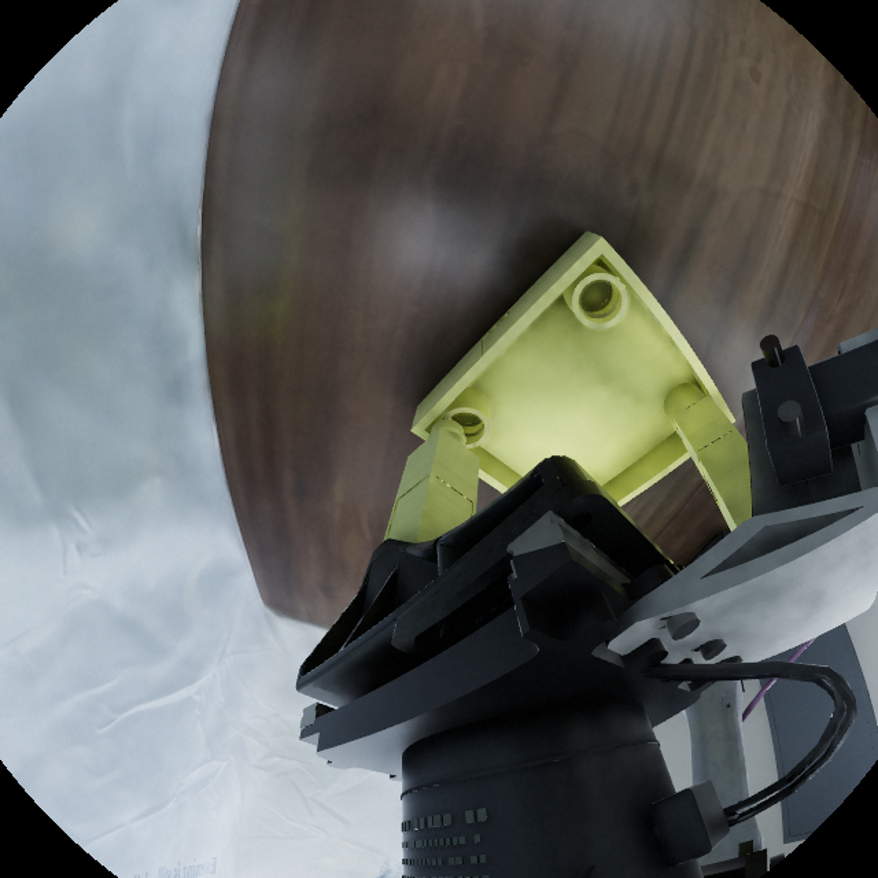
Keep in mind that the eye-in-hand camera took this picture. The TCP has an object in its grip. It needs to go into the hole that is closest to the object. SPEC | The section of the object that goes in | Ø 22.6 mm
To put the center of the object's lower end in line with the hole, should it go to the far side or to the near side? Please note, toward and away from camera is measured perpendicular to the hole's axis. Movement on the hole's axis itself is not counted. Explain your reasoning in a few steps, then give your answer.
Leading end at (447, 432), hole at (465, 428)
Gap along the axis ≈ 1.1 mm
Pushed straight in, it lands at (448, 431)
Its miss has a component of 4.2 px to the far side
Scale that way ≈ 1.28 px/mm
Offset = 4.2 / 1.28 = 3.3 mm
=> Near side
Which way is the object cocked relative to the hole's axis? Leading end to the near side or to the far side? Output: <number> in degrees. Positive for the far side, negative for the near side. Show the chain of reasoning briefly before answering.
If it were straight, the object would be seen about 36° from end-on
It's seen about 36° from end-on
Its back end leans 36 - 36 = 0°
=> 0
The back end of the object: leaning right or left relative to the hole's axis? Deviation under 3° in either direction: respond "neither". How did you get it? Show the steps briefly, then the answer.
Leading end at (447, 432)
50 mm back along its center line: (437, 486)
If it were straight, that would be at (439, 487)
The difference has a component of 2.0 px left
At about 1.88 px/mm, that's 2.0 / 1.88 = 1.1 mm
Its back end leans asin(1.1 / 50) = 1° that way, so its leading end points right
=> neither
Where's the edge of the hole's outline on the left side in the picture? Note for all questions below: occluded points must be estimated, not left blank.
(445, 426)
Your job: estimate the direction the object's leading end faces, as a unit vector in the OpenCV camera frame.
[0.13, -0.59, 0.80]
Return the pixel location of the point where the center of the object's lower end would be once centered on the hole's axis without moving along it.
(465, 429)
